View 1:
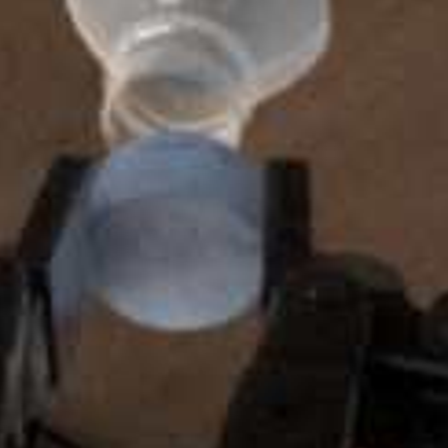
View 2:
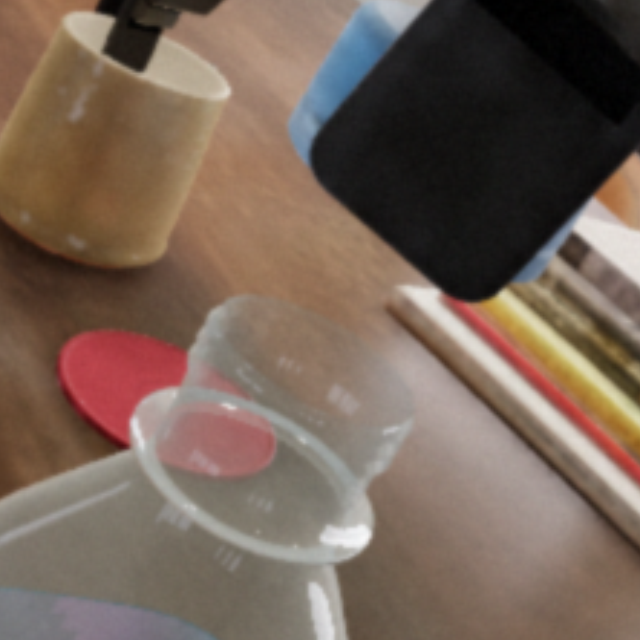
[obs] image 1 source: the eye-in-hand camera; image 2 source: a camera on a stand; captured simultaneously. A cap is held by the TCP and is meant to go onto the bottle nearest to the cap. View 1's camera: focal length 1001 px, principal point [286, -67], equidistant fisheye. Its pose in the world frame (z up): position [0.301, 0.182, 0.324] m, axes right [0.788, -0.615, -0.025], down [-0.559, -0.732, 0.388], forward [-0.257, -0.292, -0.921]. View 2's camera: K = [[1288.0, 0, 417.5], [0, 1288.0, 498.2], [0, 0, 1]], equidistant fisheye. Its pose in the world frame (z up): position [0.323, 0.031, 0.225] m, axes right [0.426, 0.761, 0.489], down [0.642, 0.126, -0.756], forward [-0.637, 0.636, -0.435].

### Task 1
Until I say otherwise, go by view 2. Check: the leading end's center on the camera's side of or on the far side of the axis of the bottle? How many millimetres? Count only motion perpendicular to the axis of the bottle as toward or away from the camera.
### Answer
camera's side, 5 mm
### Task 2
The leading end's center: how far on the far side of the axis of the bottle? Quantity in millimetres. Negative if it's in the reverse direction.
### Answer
-5
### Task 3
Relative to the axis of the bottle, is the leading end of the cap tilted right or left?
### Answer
left
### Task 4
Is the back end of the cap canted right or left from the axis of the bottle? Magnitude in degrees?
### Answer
right, 2.0 degrees
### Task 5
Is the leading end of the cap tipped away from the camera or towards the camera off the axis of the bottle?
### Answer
away
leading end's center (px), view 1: [180, 206]
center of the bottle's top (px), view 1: [170, 128]
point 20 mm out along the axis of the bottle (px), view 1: [156, 192]
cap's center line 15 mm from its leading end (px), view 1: [173, 262]
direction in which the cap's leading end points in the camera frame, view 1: [-0.01, -0.35, 0.93]
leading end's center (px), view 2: [415, 196]
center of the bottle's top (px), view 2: [316, 362]
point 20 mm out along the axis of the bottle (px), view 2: [400, 216]
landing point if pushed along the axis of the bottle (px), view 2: [309, 377]
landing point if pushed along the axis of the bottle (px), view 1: [195, 127]
